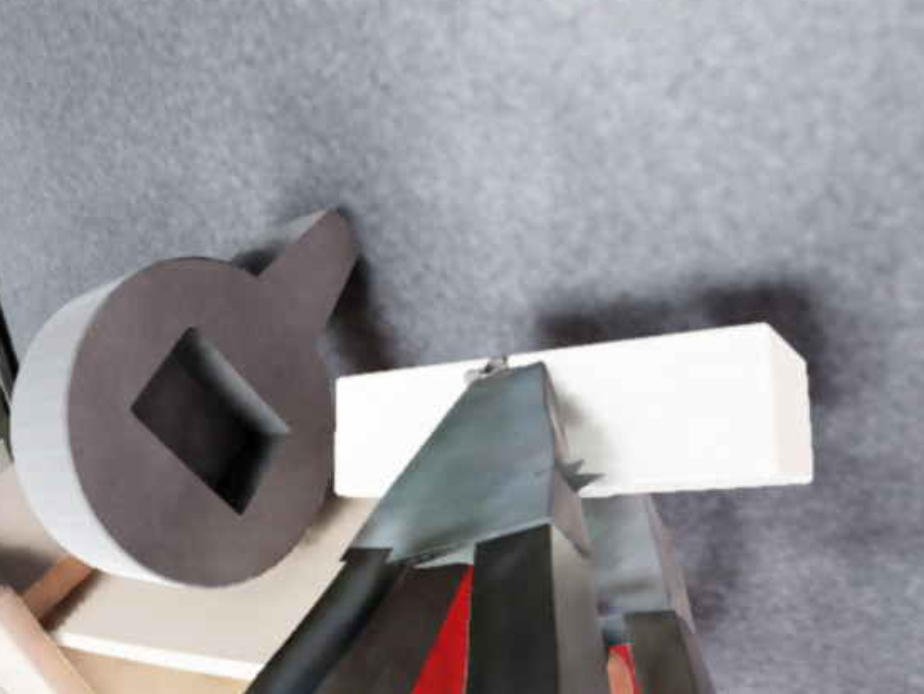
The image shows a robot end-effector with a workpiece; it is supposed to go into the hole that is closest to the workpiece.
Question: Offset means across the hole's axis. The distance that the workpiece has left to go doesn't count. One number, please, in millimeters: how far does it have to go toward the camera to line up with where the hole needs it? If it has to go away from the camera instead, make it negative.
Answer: +14 mm
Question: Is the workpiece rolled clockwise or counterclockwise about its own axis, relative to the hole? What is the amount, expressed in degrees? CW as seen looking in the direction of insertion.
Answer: 35 degrees counterclockwise
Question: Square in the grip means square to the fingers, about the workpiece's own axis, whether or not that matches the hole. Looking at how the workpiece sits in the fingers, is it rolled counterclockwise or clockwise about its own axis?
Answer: Counterclockwise
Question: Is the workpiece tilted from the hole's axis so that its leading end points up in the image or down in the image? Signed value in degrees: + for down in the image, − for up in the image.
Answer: 0
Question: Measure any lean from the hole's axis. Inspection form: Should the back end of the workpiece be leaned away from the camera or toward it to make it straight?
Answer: The back end should be leaned 6° toward the camera.
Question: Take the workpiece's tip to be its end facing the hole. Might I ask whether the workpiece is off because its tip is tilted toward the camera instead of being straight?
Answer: Yes
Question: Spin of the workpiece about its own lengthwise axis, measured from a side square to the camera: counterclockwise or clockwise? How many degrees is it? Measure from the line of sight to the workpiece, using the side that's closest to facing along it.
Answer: 7 degrees clockwise
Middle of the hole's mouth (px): [215, 421]
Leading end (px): [388, 443]
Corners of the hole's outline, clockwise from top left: [191, 322], [291, 430], [241, 516], [128, 409]
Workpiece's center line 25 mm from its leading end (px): [506, 434]
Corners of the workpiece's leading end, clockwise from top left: [334, 376], [436, 398], [436, 500], [332, 495]
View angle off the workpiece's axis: 52 degrees
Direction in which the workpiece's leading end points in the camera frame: [-0.86, 0.11, 0.50]
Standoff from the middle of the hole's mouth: 34 mm
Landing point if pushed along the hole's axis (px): [272, 451]
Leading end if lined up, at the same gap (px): [328, 408]
